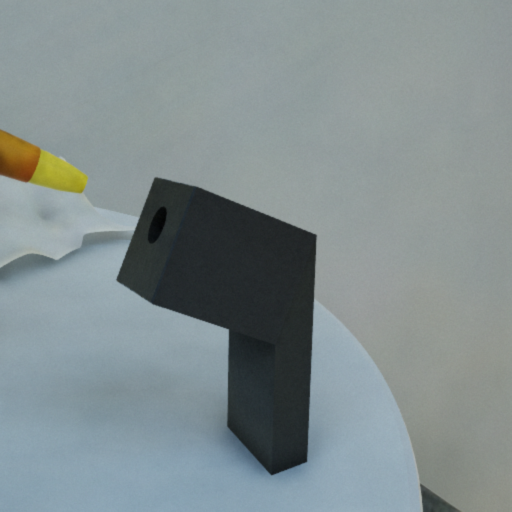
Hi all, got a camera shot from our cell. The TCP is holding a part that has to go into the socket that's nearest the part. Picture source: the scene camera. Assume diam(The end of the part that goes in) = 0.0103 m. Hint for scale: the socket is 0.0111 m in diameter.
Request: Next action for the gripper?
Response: Move the part 0.0033 m toward the bottom of the picture. Then push it straight in.
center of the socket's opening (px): (157, 225)
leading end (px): (85, 185)
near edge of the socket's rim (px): (163, 227)
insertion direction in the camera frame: [0.84, 0.32, 0.43]
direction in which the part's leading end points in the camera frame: [0.84, 0.32, 0.43]
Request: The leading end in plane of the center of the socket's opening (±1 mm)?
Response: no
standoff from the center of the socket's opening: 0.0231 m
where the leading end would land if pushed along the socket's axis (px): (161, 214)
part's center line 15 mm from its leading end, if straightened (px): (32, 165)
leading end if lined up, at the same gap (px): (80, 196)
